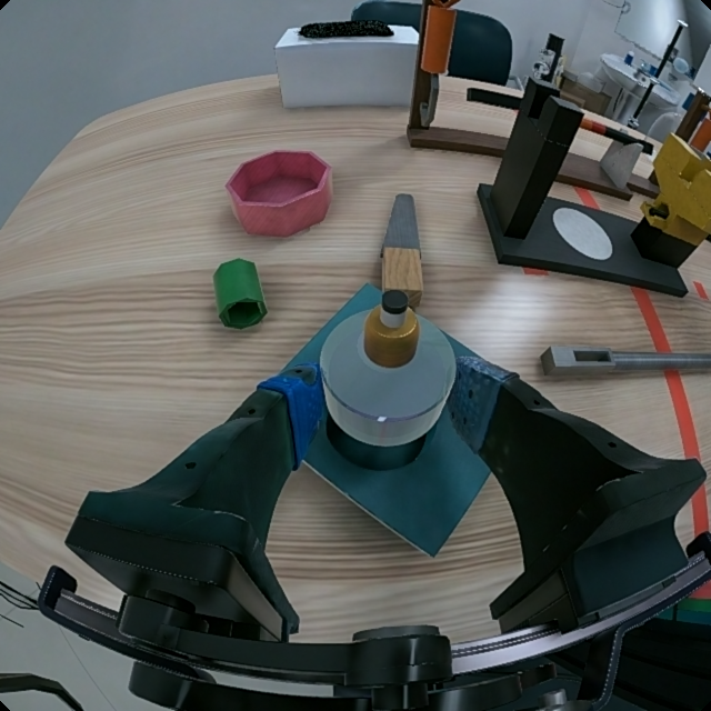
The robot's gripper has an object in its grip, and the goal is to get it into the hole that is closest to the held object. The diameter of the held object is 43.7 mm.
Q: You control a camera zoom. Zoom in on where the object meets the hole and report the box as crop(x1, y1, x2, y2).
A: crop(260, 270, 510, 520)
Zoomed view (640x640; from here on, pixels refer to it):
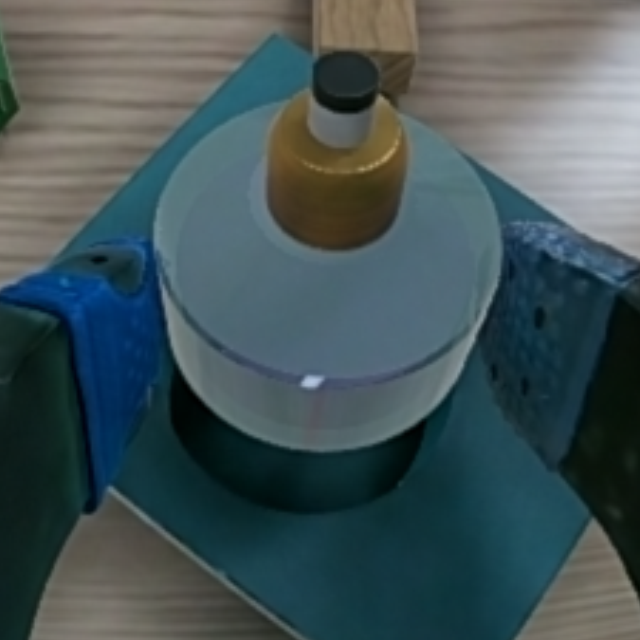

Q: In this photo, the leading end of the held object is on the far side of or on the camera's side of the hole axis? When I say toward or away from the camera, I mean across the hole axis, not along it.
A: Far side

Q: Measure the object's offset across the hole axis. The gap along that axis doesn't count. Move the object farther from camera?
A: No

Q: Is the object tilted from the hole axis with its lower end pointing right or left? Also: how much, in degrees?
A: 4° right

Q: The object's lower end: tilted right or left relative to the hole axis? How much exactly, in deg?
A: 4° right

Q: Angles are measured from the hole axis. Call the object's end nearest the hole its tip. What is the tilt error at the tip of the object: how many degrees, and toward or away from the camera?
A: 9° toward the camera

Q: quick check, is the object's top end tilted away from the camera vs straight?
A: yes

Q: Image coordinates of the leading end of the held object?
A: (320, 311)

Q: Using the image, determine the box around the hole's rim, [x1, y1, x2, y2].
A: [161, 232, 454, 513]

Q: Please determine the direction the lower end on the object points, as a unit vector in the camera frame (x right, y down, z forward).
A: [0.01, 0.58, 0.81]

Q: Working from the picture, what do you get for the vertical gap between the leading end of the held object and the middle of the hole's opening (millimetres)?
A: 9.6

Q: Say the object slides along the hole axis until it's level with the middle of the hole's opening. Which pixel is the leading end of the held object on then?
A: (314, 332)

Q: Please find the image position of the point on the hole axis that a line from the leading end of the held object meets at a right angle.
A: (314, 346)

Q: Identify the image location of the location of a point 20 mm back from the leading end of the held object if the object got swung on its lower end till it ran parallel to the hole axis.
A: (335, 254)

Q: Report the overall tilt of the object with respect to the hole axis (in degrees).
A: 10
